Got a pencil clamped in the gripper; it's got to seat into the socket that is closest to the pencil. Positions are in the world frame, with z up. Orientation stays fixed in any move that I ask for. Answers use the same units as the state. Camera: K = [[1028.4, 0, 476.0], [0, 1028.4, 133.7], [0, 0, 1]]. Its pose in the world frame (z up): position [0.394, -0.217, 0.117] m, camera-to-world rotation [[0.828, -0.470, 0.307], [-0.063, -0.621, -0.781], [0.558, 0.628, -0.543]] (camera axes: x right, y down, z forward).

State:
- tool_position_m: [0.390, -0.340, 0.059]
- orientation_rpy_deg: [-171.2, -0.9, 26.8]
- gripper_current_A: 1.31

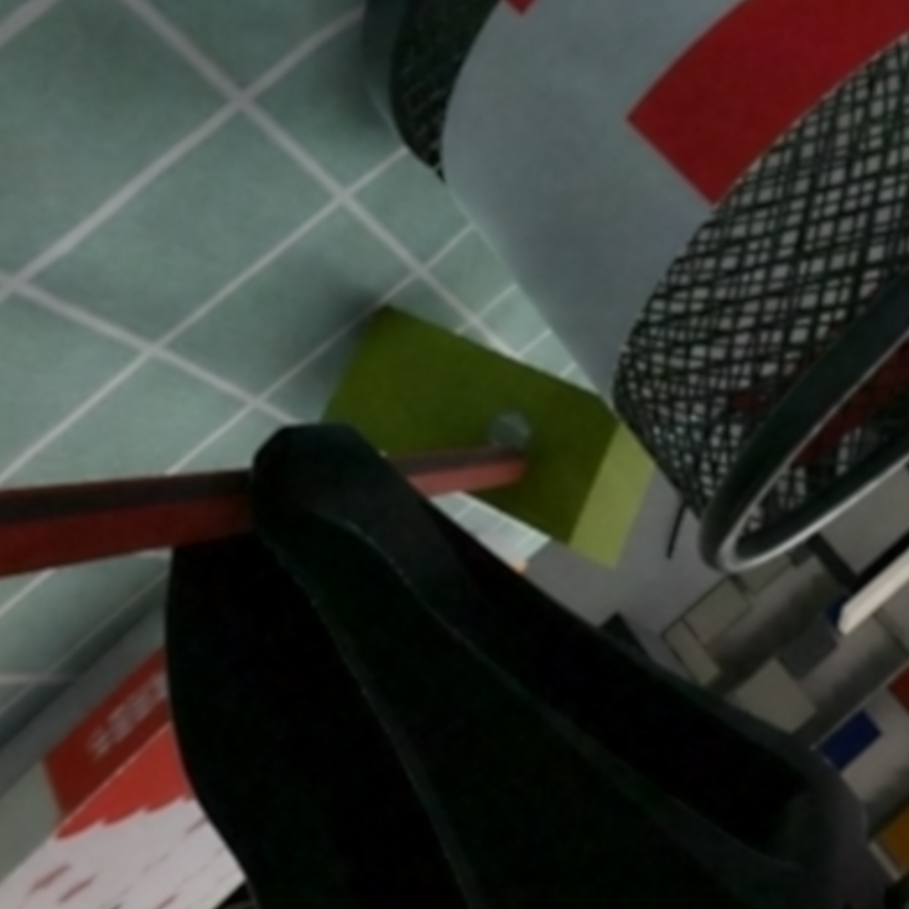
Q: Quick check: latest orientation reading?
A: [-171.2, -0.9, 26.8]
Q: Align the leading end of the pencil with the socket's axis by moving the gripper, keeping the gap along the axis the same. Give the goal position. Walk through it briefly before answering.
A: Now at [0.390, -0.340, 0.059]
Move by [0.003, 0.001, -0.006]
x: 0.390 + 0.003 = 0.393
y: -0.340 + 0.001 = -0.339
z: 0.059 - 0.006 = 0.053
Answer: [0.393, -0.339, 0.053]
